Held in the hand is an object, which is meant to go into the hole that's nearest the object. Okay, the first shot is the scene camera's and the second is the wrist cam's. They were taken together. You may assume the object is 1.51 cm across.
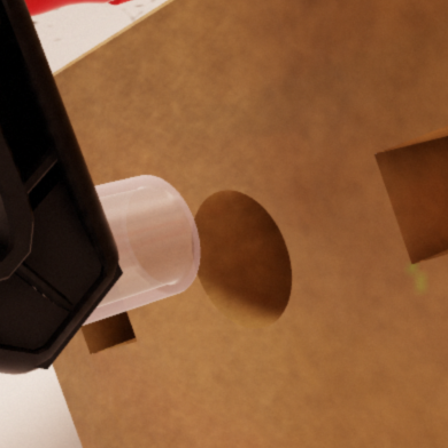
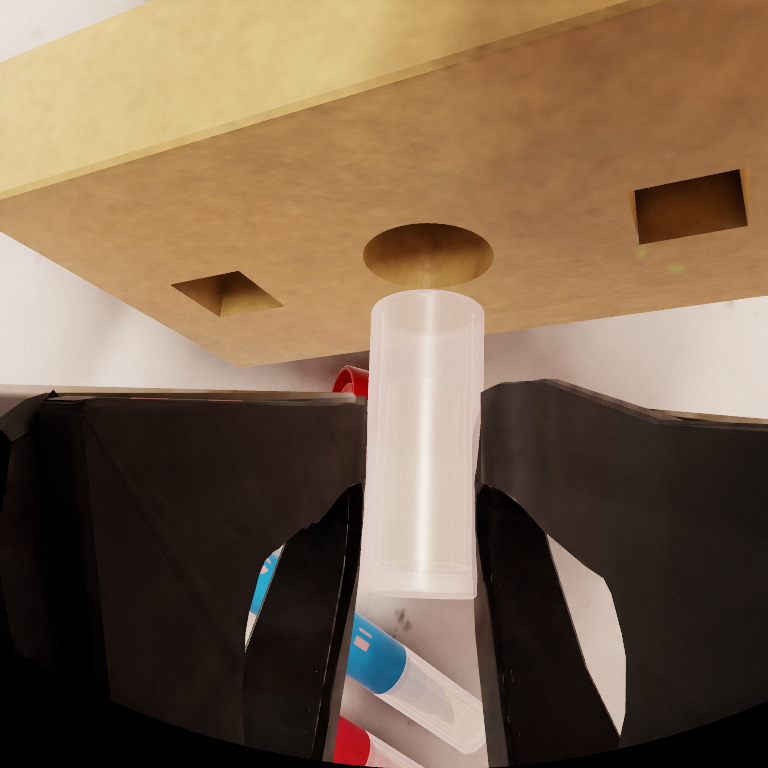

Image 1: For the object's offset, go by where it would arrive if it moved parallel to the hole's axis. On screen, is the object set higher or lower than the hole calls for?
higher
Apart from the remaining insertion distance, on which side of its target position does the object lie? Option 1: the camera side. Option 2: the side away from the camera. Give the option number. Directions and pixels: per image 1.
1
